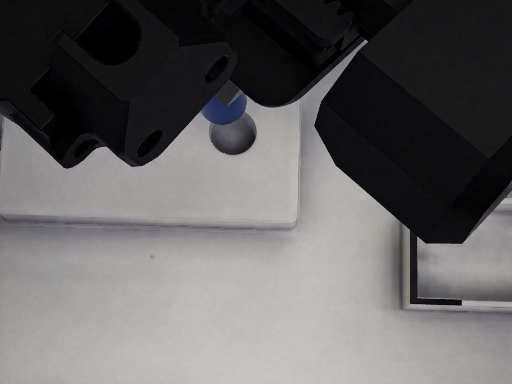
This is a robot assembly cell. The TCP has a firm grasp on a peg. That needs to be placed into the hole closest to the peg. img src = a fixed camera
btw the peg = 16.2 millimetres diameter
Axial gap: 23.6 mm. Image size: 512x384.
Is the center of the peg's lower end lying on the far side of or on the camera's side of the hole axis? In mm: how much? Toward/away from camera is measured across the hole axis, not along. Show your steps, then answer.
Bottom at (222, 101), hole at (232, 131)
Gap along the axis ≈ 23.6 mm
Pushed straight in, it lands at (223, 120)
Its miss has a component of 11.2 px away from the camera
Scale that way ≈ 2.72 px/mm
Offset = 11.2 / 2.72 = 4.1 mm
Answer: 4.1 mm to the far side

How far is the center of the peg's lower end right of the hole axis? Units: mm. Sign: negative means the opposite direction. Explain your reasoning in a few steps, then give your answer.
Bottom at (222, 101), hole at (232, 131)
Gap along the axis ≈ 23.6 mm
Pushed straight in, it lands at (223, 120)
Its miss has a component of 8.4 px left
Scale that way ≈ 2.81 px/mm
Offset = 8.4 / 2.81 = 3.0 mm
Answer: -3.0

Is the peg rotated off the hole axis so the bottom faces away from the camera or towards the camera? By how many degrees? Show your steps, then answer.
Bottom at (222, 101)
10 mm back along its center line: (219, 92)
If it were straight, that would be at (222, 92)
The difference has a component of 0.4 px away from the camera
At about 2.95 px/mm, that's 0.4 / 2.95 = 0.1 mm
Its back end leans asin(0.1 / 10) = 1° that way, so its bottom points towards the camera
Answer: 1° towards

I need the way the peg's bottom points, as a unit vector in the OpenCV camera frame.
[0.07, 0.21, 0.97]
